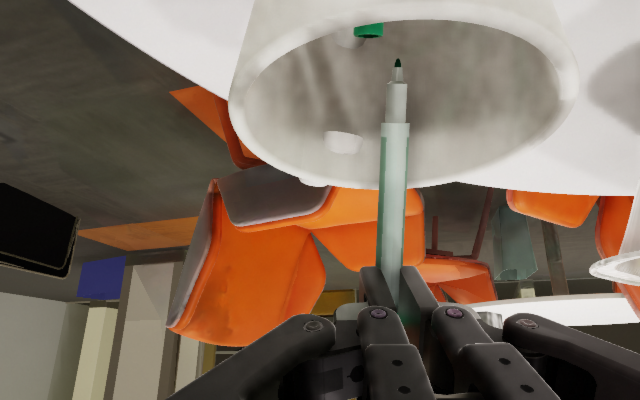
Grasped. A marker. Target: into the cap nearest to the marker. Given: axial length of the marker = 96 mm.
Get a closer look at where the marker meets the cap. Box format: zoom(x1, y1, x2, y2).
zoom(350, 0, 490, 140)
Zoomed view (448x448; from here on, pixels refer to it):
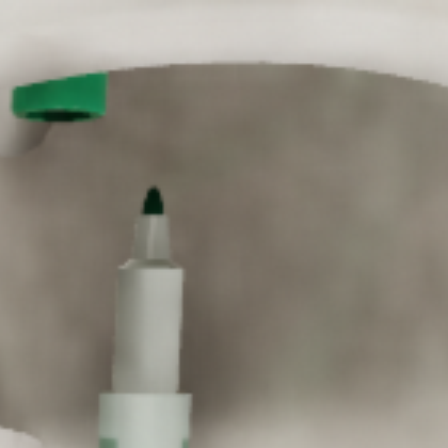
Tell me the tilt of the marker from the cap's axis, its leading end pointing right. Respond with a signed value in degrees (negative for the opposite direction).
-1
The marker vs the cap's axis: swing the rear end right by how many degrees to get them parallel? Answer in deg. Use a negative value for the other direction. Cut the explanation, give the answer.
-1
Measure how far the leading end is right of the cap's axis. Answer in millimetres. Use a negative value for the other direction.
10.5
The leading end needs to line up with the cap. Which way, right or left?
Left
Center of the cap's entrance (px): [58, 115]
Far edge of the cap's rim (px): [58, 120]
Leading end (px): [153, 186]
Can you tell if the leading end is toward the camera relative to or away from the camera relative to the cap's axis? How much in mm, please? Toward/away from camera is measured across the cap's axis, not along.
Toward, 1.9 mm
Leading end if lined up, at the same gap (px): [54, 187]
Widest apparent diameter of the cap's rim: 67 px
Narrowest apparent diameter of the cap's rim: 11 px
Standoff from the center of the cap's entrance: 7.4 mm
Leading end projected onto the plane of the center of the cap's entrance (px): [158, 113]
